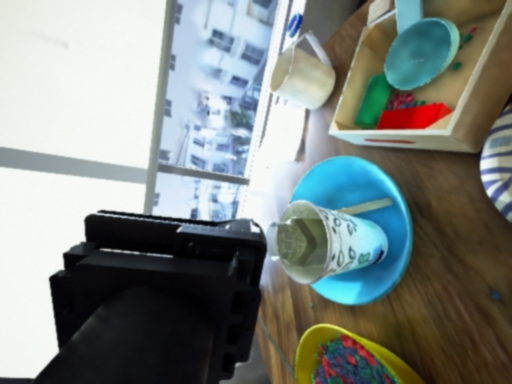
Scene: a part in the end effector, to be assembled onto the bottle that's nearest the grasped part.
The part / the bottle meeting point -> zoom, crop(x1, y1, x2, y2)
crop(220, 200, 320, 300)
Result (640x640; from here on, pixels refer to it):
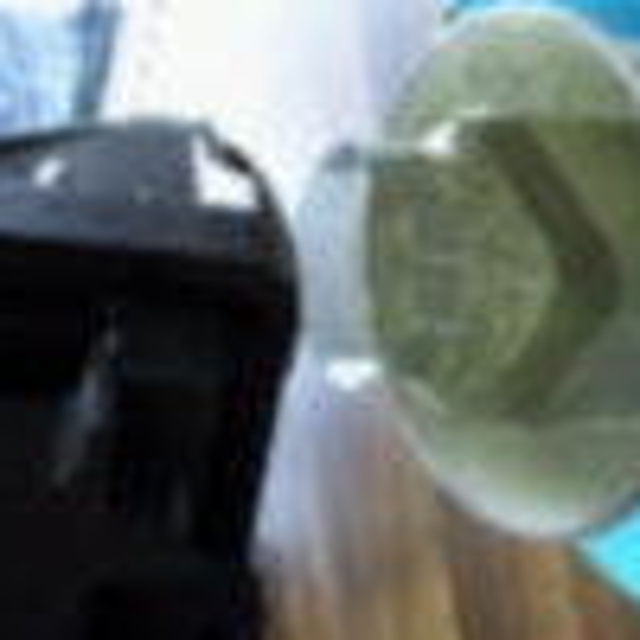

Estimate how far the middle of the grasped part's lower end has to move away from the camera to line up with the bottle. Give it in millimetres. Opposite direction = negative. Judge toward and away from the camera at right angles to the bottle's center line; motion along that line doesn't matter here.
-14.7

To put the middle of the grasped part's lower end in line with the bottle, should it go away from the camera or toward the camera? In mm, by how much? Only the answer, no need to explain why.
Toward, 14.7 mm

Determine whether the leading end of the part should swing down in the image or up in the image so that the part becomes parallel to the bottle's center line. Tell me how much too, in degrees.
Down, 9 degrees

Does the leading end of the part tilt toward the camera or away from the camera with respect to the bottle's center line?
Away

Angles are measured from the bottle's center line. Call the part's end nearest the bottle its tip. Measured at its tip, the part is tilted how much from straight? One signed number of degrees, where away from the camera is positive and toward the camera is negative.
+7°
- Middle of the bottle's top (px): (348, 261)
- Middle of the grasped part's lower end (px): (219, 272)
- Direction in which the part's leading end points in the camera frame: [0.83, 0.01, 0.56]
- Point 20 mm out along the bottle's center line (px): (237, 259)
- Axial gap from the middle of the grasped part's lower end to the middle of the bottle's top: 15.9 mm
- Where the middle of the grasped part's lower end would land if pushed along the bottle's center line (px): (303, 273)
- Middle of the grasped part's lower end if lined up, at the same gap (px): (260, 260)
